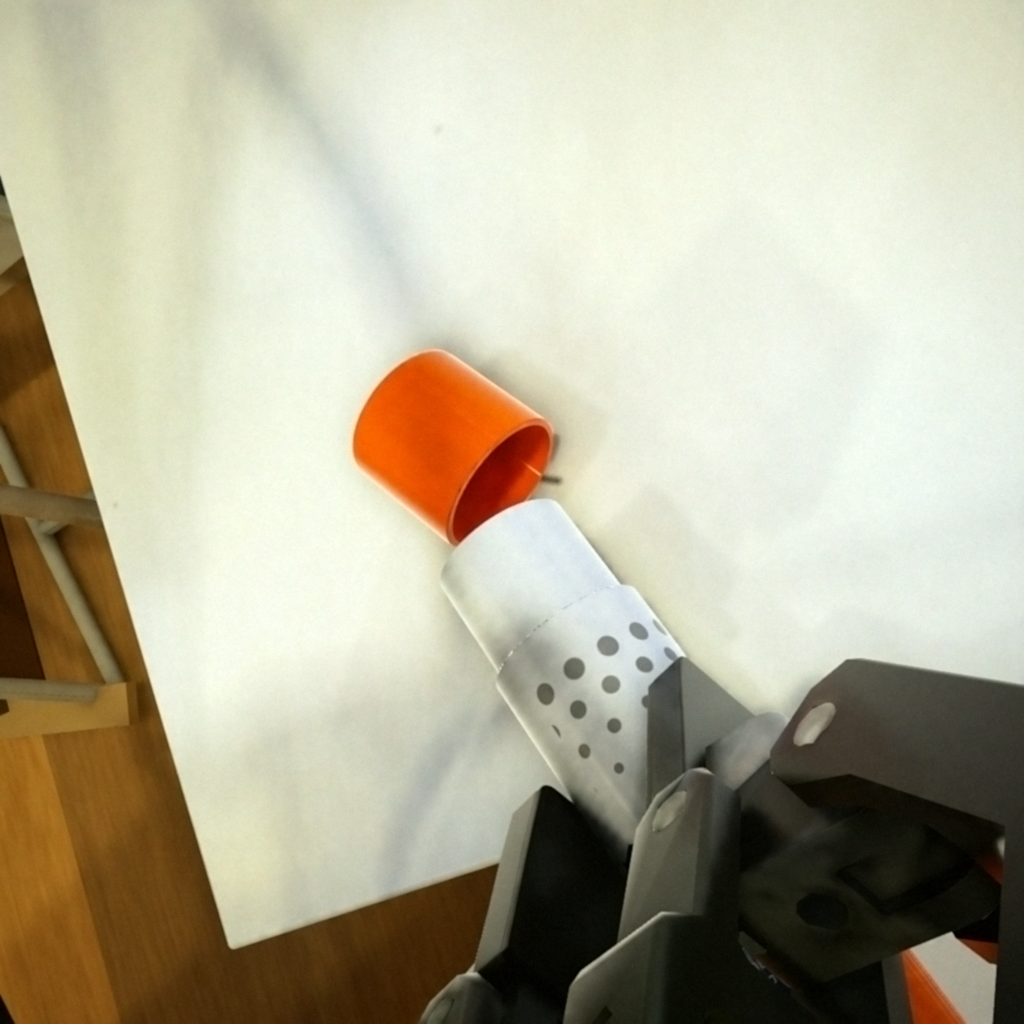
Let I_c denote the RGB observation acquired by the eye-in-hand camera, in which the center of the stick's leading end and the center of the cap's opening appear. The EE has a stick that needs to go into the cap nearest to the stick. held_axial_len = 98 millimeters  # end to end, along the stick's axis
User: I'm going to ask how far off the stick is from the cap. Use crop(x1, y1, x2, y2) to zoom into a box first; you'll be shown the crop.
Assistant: crop(180, 280, 720, 820)
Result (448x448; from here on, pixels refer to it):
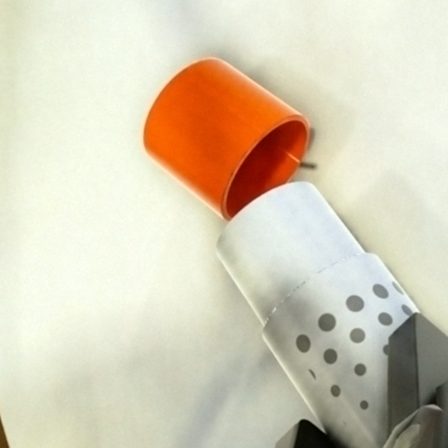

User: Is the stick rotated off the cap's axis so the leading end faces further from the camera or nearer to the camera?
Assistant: Further

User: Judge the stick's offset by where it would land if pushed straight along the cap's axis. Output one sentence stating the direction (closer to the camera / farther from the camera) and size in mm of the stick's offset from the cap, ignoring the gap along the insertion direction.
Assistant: The stick is 6.5 mm closer to the camera.

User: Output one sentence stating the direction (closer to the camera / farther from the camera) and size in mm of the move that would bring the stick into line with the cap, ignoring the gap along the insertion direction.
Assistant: Move it 6.5 mm farther from the camera.

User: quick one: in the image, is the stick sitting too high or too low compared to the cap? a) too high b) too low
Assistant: b

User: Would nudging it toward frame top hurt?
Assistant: No

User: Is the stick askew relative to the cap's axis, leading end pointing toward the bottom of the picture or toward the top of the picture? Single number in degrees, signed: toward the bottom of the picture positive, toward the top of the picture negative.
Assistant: -15.0

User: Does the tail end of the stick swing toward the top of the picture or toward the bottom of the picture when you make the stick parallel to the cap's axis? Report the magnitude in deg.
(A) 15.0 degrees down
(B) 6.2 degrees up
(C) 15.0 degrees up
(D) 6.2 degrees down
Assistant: C

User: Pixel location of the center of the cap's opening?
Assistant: (267, 170)

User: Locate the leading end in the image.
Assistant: (267, 222)

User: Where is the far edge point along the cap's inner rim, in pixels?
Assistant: (284, 185)

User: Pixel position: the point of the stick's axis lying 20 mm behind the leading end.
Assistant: (323, 301)

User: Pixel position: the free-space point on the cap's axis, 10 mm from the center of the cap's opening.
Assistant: (303, 197)

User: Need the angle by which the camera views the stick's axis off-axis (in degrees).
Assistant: 66.4

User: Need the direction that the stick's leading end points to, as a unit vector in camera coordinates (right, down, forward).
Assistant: [-0.54, -0.73, 0.42]

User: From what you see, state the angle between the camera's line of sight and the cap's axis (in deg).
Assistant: 66.5

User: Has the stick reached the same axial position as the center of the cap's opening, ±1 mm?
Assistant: No

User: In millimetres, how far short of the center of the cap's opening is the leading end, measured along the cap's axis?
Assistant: 9.5 mm

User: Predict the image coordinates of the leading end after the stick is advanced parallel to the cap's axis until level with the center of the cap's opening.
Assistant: (232, 195)

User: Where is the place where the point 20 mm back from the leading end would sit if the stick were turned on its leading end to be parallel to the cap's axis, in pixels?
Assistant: (344, 282)
